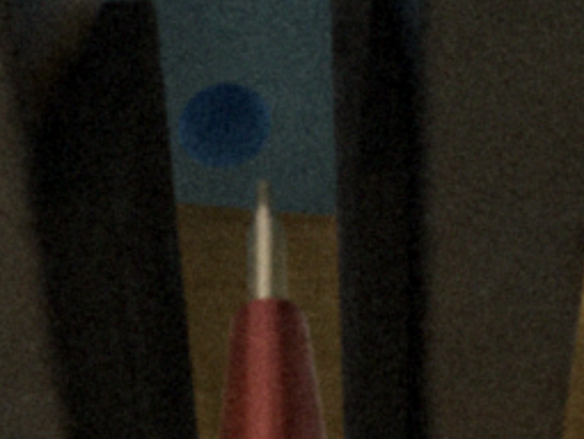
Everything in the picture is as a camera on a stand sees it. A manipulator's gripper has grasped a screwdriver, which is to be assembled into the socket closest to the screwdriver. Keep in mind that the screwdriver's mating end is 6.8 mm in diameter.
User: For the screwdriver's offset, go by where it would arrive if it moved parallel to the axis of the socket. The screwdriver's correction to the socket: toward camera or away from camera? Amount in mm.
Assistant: Toward camera, 3.2 mm.
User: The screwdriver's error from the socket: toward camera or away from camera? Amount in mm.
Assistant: Away from camera, 3.2 mm.
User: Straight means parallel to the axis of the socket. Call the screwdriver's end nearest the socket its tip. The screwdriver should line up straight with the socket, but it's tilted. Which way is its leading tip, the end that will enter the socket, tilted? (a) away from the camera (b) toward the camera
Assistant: b
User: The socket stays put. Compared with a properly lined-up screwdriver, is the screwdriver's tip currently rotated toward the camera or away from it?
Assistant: The tip is rotated 9° toward the camera.
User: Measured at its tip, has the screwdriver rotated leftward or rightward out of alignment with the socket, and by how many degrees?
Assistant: Rightward, 7°
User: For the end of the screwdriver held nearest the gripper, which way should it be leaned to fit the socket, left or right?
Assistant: right
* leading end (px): (264, 175)
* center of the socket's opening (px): (224, 126)
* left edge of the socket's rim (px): (178, 137)
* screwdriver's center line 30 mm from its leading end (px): (271, 417)
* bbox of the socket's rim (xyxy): [178, 83, 270, 167]
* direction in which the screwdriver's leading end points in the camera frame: [0.06, -0.80, 0.60]
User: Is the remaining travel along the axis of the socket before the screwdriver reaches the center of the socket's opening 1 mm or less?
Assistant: no
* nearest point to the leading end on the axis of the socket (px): (229, 153)
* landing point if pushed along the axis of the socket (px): (257, 148)
